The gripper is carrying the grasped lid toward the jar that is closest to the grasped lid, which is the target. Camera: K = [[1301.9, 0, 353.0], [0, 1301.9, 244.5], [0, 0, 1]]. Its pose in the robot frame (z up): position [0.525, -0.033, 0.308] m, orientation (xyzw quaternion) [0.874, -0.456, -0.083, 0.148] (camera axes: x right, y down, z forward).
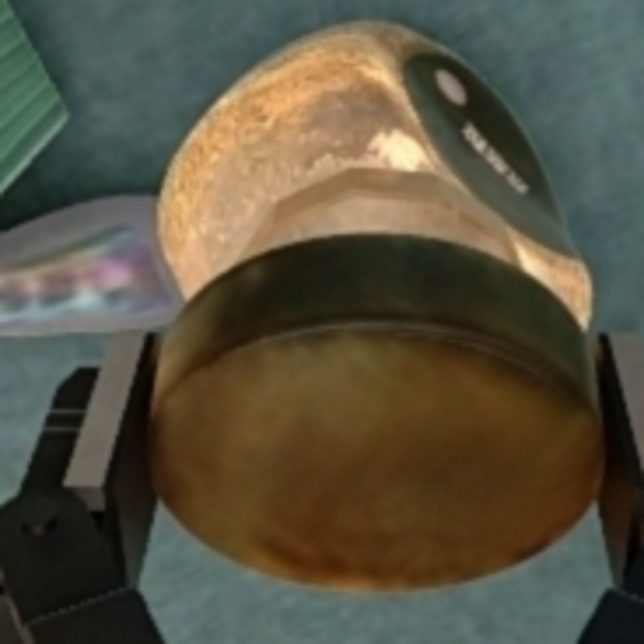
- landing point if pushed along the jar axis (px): x=374, y=293
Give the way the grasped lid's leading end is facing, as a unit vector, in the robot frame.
[0.36, 0.24, -0.90]
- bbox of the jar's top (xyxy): [221, 189, 542, 484]
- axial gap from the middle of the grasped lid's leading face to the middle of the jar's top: 36.4 mm
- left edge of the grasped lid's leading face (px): x=161, y=381
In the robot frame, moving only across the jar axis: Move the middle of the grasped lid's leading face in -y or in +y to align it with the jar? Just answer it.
-y
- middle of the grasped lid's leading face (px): x=376, y=381
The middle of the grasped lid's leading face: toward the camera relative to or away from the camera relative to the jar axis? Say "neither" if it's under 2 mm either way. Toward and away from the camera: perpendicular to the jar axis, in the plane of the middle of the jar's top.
toward
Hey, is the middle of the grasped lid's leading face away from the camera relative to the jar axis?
no
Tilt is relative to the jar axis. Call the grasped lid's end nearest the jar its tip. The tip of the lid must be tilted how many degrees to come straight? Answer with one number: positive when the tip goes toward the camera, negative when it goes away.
-26°
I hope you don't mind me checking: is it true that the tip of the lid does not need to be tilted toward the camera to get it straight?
Yes
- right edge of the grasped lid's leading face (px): x=593, y=381
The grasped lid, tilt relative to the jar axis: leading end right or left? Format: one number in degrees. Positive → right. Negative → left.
+1
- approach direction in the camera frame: [0.01, -0.33, 0.94]
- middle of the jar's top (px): x=381, y=343
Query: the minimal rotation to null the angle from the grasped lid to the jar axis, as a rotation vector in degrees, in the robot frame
[-14, 21, 0]
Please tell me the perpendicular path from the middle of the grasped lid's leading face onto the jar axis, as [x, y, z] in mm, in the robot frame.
[-7.2, -6.6, 0.0]
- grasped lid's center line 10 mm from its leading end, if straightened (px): x=376, y=411
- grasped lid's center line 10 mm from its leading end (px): x=375, y=435
